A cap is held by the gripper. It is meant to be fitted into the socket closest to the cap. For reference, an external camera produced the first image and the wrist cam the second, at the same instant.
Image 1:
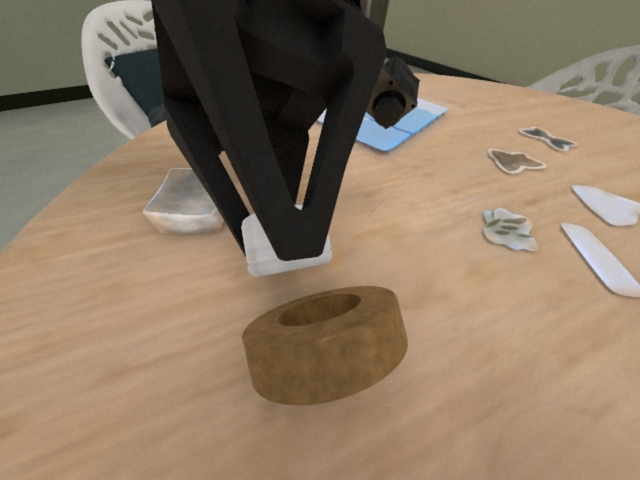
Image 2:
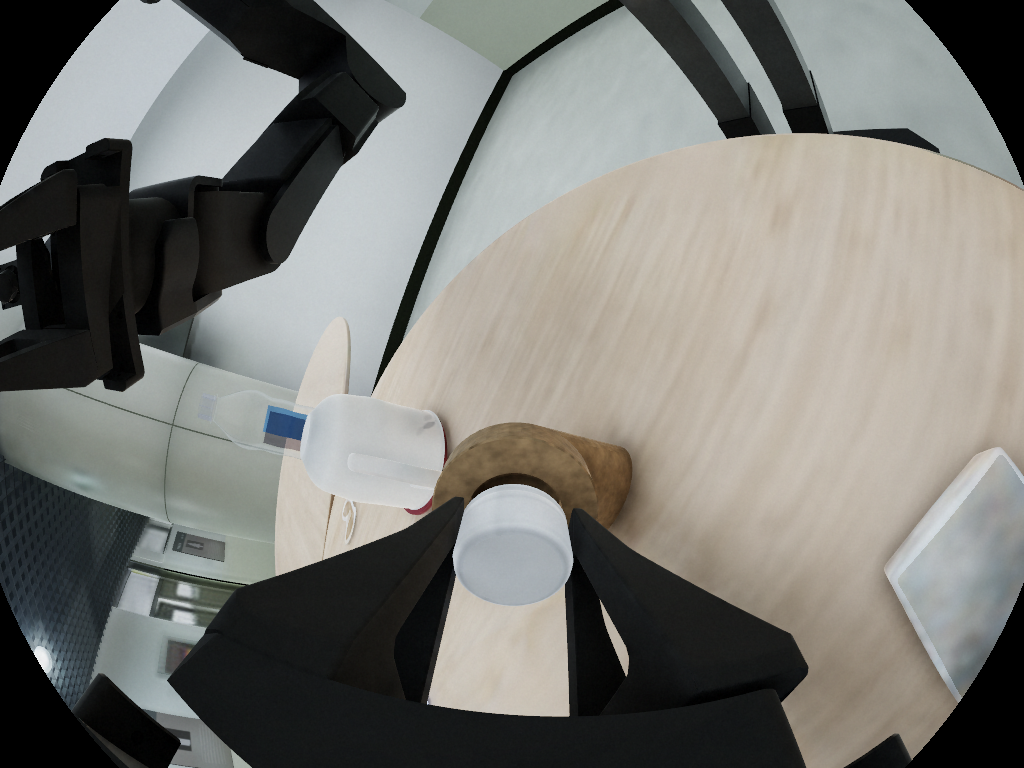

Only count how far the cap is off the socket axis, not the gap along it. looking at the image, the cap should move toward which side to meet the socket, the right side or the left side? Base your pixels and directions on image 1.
the right side
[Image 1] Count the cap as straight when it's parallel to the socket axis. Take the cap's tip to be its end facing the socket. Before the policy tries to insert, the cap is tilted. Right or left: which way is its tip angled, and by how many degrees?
Left, 3.4 degrees
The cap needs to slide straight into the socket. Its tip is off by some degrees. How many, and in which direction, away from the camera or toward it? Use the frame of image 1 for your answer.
2.3 degrees, toward the camera.
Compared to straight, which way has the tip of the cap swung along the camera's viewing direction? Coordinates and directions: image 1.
Toward the camera
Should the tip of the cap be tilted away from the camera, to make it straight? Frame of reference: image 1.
Yes
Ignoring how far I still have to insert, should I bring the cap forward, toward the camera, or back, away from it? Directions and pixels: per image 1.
I should bring it back.
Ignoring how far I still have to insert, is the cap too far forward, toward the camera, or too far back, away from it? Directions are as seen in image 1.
It's too far forward.
